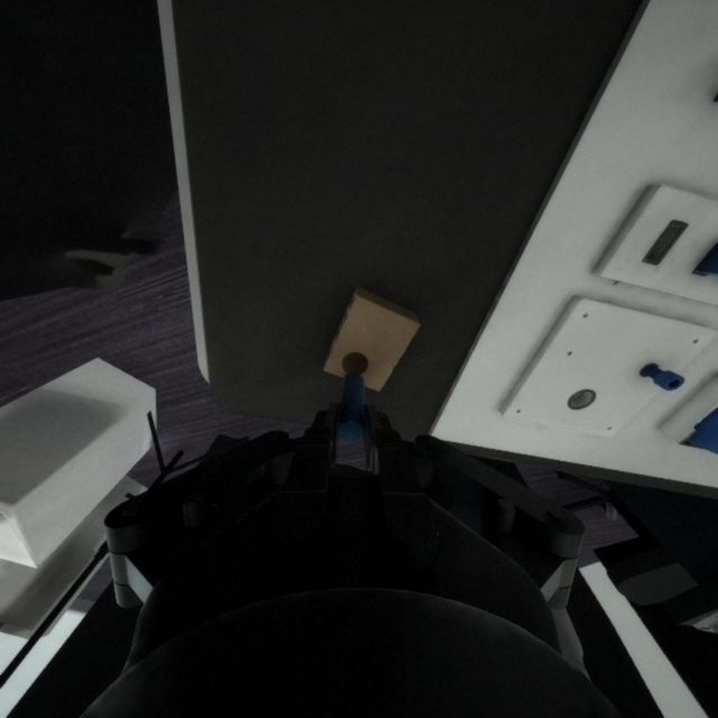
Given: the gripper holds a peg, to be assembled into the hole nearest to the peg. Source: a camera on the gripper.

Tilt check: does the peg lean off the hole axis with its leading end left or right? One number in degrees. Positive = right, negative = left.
-1
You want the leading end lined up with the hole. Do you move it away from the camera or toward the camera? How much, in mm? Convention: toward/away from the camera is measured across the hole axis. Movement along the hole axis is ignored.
toward, 12.2 mm
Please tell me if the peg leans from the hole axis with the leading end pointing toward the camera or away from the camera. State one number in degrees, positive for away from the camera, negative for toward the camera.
-2
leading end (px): [353, 381]
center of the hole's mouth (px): [355, 364]
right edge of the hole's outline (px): [368, 364]
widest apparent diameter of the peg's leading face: 21 px
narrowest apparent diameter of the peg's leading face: 17 px
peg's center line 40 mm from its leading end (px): [351, 419]
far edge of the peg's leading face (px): [353, 389]
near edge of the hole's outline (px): [355, 352]
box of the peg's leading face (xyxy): [343, 372, 364, 389]
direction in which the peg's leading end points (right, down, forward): [0.01, -0.52, 0.86]
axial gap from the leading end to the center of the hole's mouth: 4.9 mm
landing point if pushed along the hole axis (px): [353, 377]
